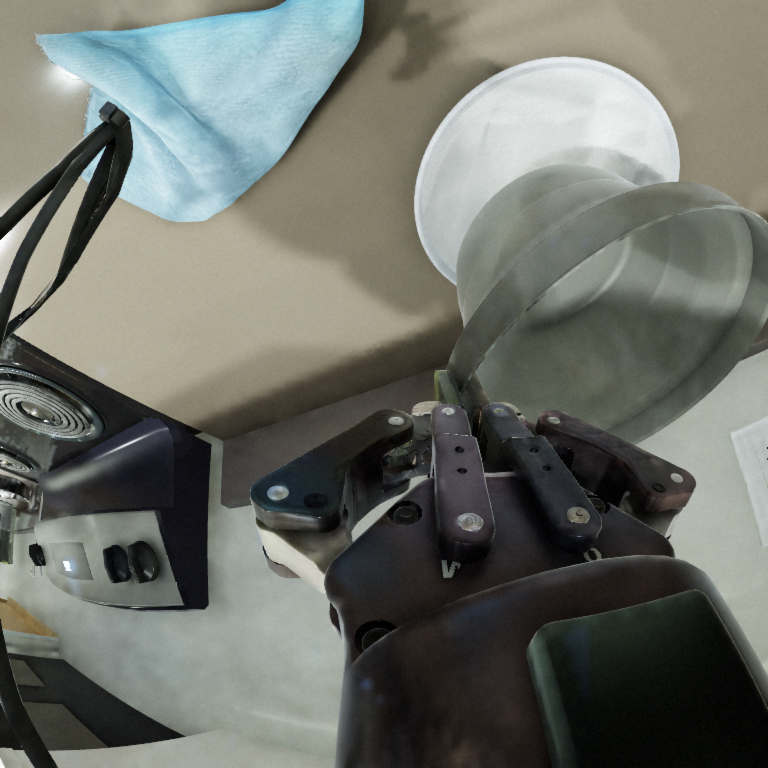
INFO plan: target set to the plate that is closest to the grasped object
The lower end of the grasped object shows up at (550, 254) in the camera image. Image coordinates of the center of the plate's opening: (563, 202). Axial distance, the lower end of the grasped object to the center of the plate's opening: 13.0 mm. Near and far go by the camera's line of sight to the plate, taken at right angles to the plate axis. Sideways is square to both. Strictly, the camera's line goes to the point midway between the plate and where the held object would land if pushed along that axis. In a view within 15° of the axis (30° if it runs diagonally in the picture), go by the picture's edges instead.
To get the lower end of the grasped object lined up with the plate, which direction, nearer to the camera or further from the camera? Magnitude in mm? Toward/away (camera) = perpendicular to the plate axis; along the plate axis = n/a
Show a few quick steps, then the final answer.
Leading end at (550, 254), plate at (563, 202)
Gap along the axis ≈ 13.0 mm
Pushed straight in, it lands at (543, 243)
Its miss has a component of 24.3 px further from the camera
Scale that way ≈ 1.02 px/mm
Offset = 24.3 / 1.02 = 23.8 mm
So: 23.8 mm nearer
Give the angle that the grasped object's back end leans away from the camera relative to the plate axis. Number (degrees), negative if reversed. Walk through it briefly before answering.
If it were straight, the grasped object would be seen about 48° from end-on
It's seen about 46° from end-on
Its back end leans 48 - 46 = 2° nearer to the camera, so its leading end points further from the camera
So: -2
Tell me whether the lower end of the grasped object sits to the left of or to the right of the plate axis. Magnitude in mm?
28.2 mm left
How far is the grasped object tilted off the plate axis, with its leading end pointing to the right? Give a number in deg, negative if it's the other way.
-7
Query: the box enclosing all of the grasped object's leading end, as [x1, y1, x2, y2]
[457, 164, 628, 325]
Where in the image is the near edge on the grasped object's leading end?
(500, 188)
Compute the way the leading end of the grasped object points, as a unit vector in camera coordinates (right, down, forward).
[-0.16, -0.78, 0.60]
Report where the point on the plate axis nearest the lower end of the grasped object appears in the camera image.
(571, 213)
